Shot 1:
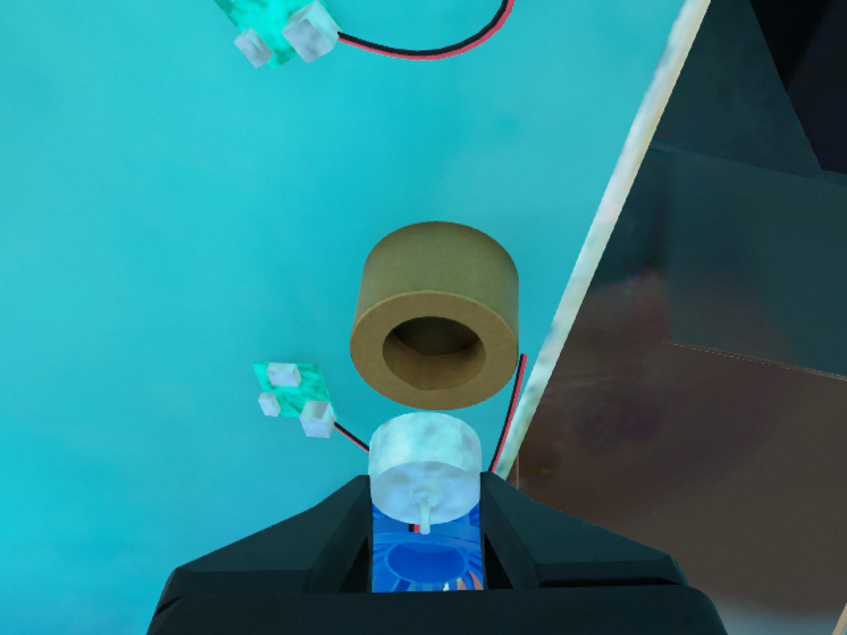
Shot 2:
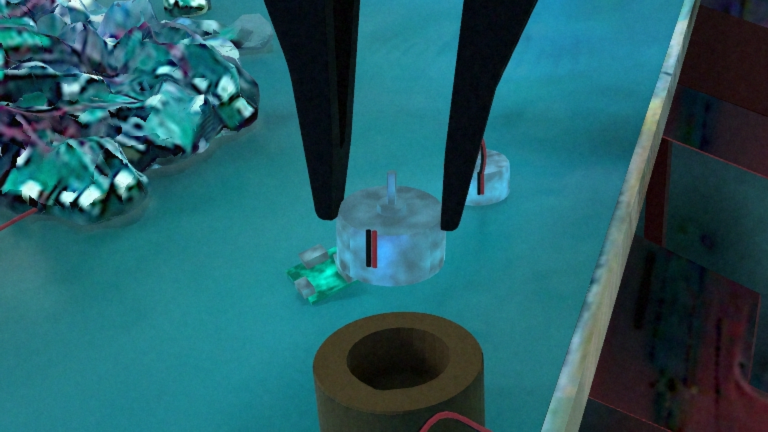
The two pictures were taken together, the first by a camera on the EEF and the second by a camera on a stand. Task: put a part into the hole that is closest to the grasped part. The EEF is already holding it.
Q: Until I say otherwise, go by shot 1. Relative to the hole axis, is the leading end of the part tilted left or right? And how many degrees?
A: 4.3° left

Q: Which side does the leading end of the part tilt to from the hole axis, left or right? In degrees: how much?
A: 4.3° left

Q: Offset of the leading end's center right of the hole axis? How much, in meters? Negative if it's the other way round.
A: 0.000

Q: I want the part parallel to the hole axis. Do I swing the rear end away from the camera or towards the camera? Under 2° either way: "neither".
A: neither

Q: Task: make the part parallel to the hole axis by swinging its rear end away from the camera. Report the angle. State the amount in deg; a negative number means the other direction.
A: -0.8

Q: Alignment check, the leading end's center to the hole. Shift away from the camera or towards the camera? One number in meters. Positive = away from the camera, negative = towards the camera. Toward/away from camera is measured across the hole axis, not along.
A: 0.000
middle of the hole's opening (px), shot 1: (433, 355)
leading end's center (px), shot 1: (425, 447)
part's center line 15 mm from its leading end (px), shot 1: (425, 506)
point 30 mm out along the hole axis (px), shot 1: (423, 455)
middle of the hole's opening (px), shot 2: (397, 357)
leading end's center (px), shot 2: (390, 256)
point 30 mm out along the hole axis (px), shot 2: (389, 246)
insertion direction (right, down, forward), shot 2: [0.06, 0.88, 0.46]
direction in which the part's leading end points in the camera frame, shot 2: [-0.01, 0.87, 0.49]
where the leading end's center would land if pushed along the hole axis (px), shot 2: (397, 358)
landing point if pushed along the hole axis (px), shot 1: (433, 356)
